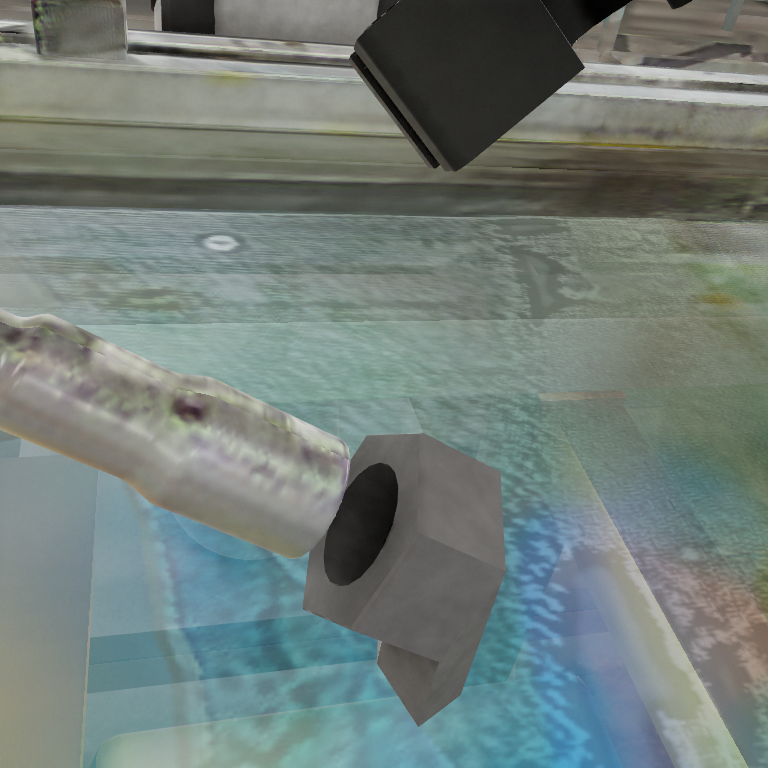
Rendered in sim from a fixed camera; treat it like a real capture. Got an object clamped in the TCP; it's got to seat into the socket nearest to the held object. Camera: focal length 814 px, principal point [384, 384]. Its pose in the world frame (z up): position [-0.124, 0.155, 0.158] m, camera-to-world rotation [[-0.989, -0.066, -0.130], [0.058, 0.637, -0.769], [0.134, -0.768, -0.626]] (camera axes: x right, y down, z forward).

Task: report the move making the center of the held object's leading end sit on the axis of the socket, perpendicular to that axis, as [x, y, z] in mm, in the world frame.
[0.9, -0.5, -1.6]

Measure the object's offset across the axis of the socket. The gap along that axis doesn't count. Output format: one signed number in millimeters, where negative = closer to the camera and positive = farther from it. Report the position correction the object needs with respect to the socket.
1.6

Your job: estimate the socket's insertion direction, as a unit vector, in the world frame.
[-0.88, 0.00, -0.47]

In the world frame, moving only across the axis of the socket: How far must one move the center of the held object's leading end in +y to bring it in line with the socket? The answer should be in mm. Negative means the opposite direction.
-0.5

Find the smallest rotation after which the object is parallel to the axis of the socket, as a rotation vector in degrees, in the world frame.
[0, 0, 1]

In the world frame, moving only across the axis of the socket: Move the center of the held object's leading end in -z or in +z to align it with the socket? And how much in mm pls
-z, 1.6 mm

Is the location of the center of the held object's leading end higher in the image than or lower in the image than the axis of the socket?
Higher

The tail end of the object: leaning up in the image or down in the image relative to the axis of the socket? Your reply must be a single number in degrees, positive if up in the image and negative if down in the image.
+1

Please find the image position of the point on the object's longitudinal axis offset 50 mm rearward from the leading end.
[58, 384]

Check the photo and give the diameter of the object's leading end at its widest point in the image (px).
129 px

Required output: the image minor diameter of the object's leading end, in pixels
49 px

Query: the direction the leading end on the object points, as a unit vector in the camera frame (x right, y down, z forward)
[0.81, 0.43, 0.40]

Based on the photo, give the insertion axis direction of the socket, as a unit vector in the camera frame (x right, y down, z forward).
[0.81, 0.42, 0.41]

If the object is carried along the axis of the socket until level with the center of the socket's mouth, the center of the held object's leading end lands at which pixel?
[364, 519]
